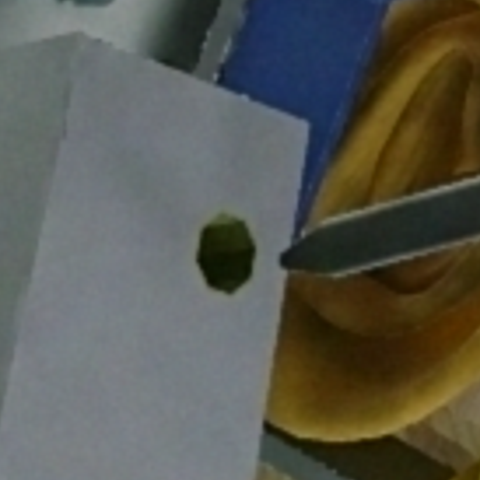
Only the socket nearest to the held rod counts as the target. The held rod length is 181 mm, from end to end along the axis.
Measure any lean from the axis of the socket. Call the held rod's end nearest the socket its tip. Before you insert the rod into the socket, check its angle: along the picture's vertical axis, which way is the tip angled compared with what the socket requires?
Down
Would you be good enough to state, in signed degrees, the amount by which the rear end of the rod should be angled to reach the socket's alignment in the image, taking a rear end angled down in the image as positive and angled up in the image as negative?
+4°
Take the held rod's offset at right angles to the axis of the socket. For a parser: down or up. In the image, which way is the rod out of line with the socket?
down
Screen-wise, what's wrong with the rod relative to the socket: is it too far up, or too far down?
It's too far down on the screen.
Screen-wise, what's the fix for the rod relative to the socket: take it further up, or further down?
Take it further up on the screen.
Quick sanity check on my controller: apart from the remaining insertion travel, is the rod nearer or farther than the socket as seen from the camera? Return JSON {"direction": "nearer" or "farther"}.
{"direction": "nearer"}
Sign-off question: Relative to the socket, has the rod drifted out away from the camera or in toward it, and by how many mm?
In toward the camera, 3.3 mm
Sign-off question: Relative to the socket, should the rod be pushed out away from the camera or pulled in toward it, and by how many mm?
Out away from the camera, 3.3 mm
